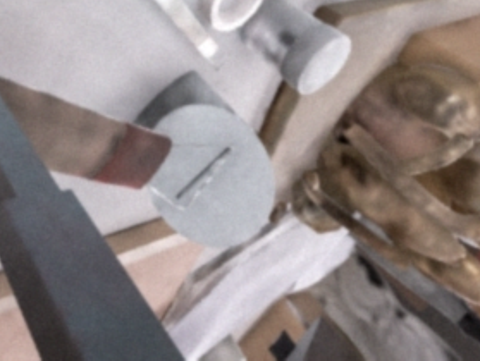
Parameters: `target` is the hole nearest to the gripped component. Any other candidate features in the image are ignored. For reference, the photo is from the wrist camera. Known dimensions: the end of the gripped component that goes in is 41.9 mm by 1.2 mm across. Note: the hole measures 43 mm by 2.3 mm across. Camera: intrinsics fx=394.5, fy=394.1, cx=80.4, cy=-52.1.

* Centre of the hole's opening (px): (205, 171)
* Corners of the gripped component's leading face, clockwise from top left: (233, 146), (235, 147), (186, 210), (184, 208)
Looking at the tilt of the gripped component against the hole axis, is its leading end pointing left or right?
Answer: Right
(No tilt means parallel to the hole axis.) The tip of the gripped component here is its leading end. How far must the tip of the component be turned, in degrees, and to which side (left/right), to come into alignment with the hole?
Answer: 25.3 degrees, left
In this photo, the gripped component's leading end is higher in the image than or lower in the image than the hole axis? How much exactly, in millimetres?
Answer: Lower, 1 mm
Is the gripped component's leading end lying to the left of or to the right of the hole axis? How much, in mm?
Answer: Right, 3 mm
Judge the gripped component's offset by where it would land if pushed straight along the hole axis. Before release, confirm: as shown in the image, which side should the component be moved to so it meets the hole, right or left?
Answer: Left
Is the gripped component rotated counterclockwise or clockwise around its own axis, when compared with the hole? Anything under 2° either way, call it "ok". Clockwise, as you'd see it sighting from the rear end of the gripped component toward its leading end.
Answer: Counterclockwise
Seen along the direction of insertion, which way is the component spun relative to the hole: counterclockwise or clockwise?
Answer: It's spun counterclockwise.
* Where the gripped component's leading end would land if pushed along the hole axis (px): (211, 173)
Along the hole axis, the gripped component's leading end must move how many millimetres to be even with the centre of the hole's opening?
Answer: Hard to tell from nearly end-on: about 13 to 40 mm. A side view would settle it.
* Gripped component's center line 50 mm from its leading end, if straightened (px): (201, 197)
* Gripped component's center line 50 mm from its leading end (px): (149, 161)
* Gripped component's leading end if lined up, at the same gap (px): (202, 176)
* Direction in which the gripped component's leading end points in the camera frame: [0.70, 0.47, 0.54]
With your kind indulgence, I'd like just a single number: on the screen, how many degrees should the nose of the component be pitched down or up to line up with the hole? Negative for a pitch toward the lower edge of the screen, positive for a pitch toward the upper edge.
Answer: +13.0°
